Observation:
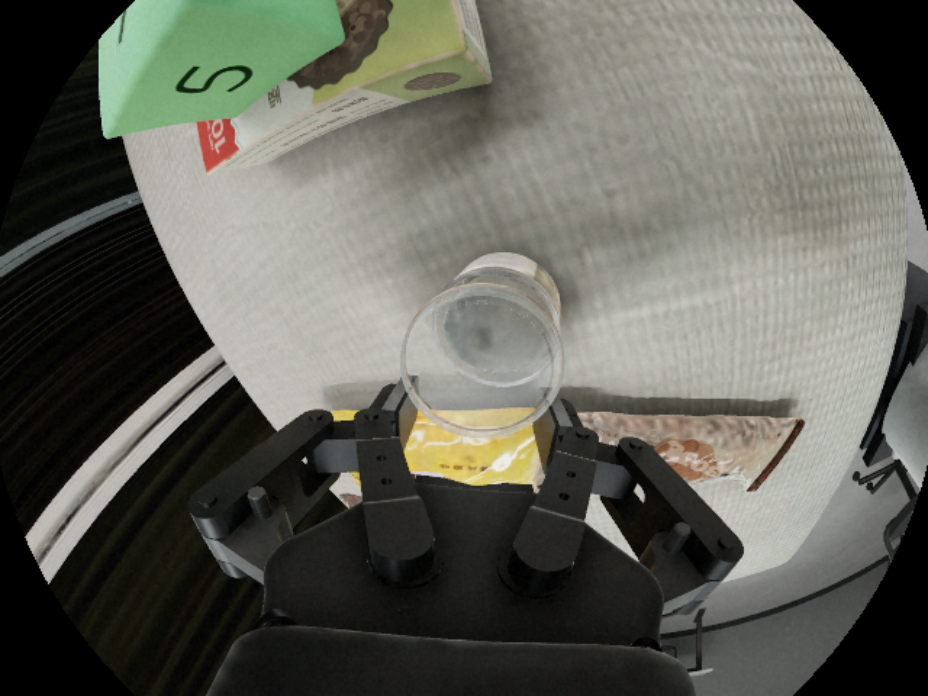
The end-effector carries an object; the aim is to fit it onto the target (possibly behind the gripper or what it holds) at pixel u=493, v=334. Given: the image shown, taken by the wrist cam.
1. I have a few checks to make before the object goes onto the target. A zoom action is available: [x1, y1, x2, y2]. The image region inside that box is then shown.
[380, 170, 670, 460]
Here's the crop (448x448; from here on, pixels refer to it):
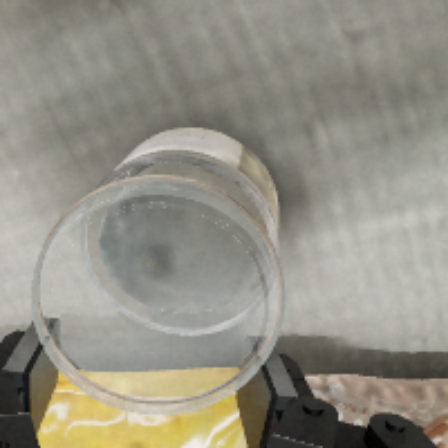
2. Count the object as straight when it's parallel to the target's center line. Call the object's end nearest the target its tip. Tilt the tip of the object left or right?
Right
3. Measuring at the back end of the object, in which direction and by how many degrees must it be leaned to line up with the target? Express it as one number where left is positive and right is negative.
+8°
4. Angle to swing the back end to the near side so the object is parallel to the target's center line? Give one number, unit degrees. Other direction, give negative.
-15
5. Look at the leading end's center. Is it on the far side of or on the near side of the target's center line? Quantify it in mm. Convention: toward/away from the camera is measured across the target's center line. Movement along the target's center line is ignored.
0.8 mm to the far side
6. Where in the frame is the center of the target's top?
(175, 254)
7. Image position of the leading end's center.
(158, 299)
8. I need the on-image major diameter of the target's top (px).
206
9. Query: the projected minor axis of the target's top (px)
176
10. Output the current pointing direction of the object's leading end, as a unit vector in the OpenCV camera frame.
[0.07, -0.36, 0.93]
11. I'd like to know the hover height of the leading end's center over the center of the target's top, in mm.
21.8
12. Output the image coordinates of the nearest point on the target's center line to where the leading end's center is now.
(158, 296)
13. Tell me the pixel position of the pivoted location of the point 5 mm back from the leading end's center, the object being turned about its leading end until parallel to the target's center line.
(153, 311)
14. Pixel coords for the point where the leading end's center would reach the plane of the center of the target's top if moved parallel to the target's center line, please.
(175, 257)
